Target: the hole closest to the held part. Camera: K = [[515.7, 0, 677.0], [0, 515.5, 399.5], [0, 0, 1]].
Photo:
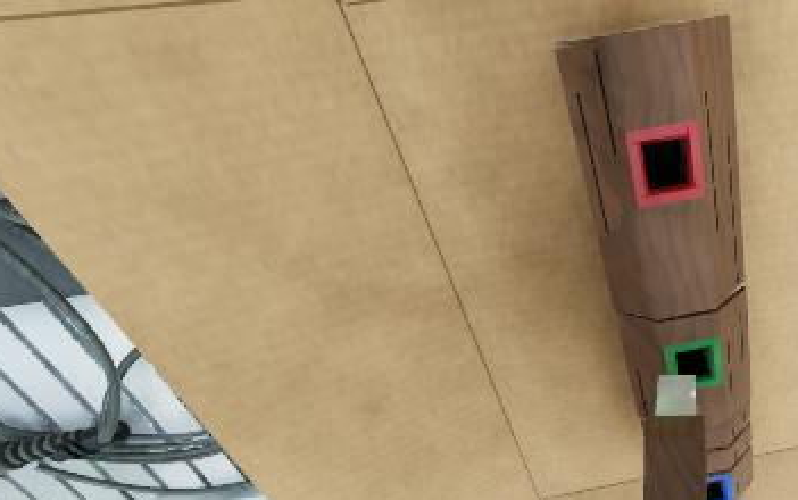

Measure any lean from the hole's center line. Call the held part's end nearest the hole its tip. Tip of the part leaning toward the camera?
No

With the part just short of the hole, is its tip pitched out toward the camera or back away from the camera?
Back away from the camera

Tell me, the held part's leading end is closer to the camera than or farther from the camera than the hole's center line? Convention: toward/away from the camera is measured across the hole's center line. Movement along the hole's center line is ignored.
closer

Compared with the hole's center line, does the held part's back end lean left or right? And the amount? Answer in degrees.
left, 8°

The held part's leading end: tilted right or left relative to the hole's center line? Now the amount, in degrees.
right, 8°
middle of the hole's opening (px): [694, 366]
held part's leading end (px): [676, 386]
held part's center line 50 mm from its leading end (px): [675, 476]
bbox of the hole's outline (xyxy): [673, 346, 714, 385]
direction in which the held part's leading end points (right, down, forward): [0.01, -0.49, 0.87]
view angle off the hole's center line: 34°
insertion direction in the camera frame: [-0.16, -0.57, 0.80]
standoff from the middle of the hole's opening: 0.016 m
